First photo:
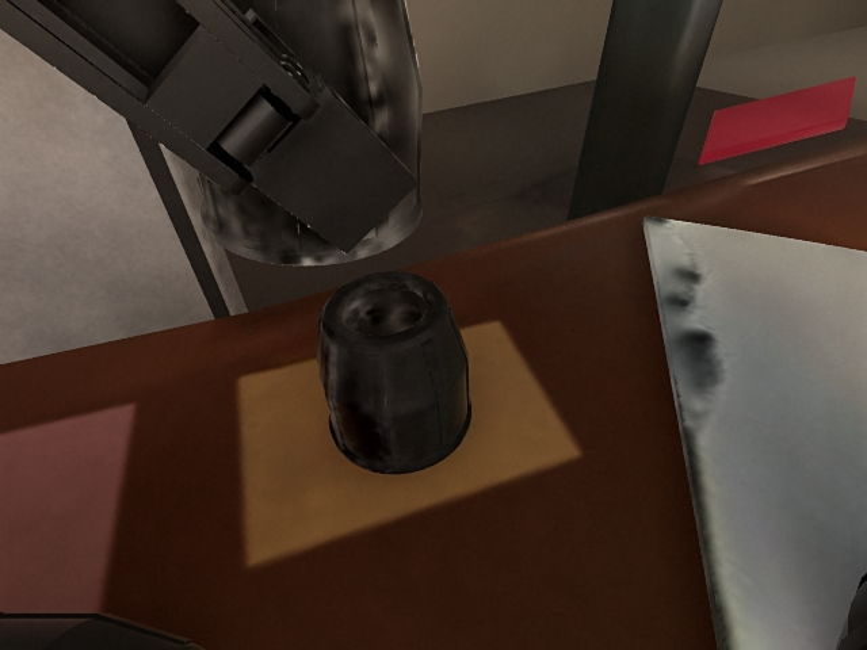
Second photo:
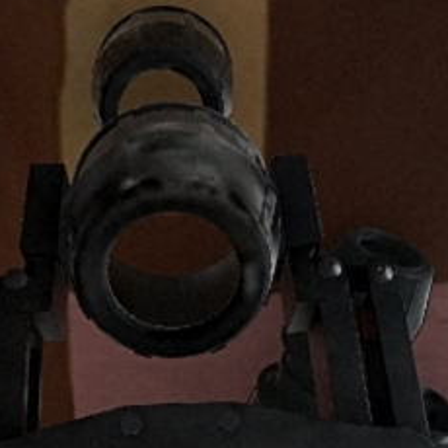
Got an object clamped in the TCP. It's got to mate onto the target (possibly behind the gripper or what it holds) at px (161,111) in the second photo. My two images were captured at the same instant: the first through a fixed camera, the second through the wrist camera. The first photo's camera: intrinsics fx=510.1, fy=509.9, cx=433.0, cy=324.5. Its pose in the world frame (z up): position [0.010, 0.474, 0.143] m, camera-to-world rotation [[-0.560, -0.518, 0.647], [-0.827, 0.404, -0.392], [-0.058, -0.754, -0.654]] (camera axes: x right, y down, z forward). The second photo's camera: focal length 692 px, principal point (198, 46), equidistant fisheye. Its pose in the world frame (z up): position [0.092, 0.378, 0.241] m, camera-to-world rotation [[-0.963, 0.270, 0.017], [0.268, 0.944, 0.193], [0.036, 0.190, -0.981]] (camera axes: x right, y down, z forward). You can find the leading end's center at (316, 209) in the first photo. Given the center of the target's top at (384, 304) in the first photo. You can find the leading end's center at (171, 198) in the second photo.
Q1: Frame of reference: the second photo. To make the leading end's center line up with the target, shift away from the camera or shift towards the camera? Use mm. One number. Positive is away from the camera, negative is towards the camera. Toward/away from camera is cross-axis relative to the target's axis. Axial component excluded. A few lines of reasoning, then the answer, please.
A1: The second photo: leading end at (171, 198), target at (161, 111)
The first photo: leading end at (316, 209), target at (384, 304)
Let g be the gap along the axis, d the offset away from the second photo's camera, and s the offset to the right in the second photo
s ≈ 3.1 mm
In the second photo it looks 20.5 mm out along the axis: 0.28 g + 0.96 d - 0.03 s = 20.5
In the first photo it looks 23.0 mm out along the axis: 0.79 g - 0.07 d - 0.61 s = 23.0
Solving: g = 32.6 mm, d = 12.0 mm
Answer: -12.0

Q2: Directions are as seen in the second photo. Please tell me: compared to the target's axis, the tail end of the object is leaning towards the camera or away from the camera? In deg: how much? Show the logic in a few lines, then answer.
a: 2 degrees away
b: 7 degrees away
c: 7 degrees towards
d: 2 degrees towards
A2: If it were straight, the object would be seen about 24° from end-on
It's seen about 17° from end-on
Its tail end leans 24 - 17 = 7° towards the camera, so its leading end points away from the camera
Answer: c

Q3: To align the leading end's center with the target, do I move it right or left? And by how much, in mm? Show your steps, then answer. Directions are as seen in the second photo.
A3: Leading end at (171, 198), target at (161, 111)
Gap along the axis ≈ 32.7 mm
Pushed straight on, it lands at (171, 152)
Its miss has a component of 11.2 px right
Scale that way ≈ 3.61 px/mm
Offset = 11.2 / 3.61 = 3.1 mm
Answer: 3.1 mm left
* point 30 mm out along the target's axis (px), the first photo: (368, 204)
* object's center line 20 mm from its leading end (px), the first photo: (306, 115)
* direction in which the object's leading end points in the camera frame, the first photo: [-0.05, 0.77, 0.63]
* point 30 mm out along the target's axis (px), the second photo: (159, 147)
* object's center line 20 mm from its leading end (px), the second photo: (171, 227)
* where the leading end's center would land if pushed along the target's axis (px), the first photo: (342, 321)

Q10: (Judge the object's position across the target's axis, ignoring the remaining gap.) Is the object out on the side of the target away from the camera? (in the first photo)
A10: No

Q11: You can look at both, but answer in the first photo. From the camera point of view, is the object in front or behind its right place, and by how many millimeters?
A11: In front, 3.8 mm

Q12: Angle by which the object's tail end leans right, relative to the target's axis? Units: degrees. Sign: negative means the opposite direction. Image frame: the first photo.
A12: 6

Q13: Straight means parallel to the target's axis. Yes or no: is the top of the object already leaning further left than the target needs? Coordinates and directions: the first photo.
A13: no
